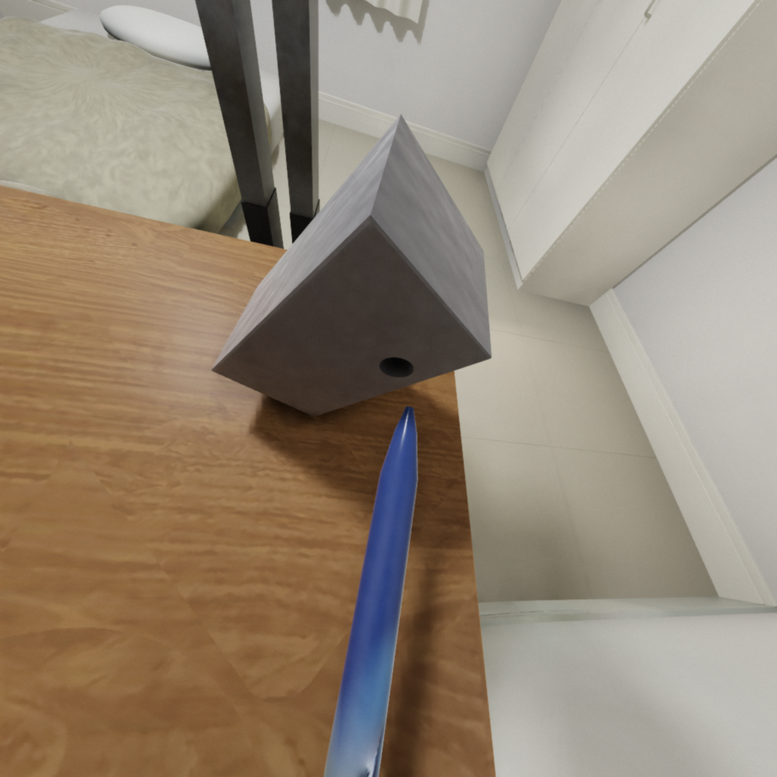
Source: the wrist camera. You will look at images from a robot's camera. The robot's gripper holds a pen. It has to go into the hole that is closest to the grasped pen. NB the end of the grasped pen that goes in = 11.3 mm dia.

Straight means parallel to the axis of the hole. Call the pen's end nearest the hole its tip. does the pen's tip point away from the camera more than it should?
no
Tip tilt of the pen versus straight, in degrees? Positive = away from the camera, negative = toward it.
-13°
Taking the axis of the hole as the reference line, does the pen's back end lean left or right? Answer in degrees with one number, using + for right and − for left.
-3
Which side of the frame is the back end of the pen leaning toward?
Left
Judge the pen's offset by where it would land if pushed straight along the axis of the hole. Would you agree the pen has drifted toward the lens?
Yes
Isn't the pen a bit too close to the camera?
Yes
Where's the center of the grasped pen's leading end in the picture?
[409, 407]
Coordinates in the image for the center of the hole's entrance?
[396, 367]
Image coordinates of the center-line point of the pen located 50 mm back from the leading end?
[380, 591]
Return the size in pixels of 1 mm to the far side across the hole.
1.6
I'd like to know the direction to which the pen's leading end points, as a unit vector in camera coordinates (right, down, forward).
[0.18, -0.94, 0.28]
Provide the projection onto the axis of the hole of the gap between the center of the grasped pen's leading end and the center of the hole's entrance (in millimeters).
16.0 mm
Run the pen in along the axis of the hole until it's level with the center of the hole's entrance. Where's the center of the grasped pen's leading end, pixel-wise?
[413, 365]
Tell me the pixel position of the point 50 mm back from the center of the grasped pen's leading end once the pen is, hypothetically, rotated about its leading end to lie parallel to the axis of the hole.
[389, 609]
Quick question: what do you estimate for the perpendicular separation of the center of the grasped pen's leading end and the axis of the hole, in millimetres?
6.5 mm
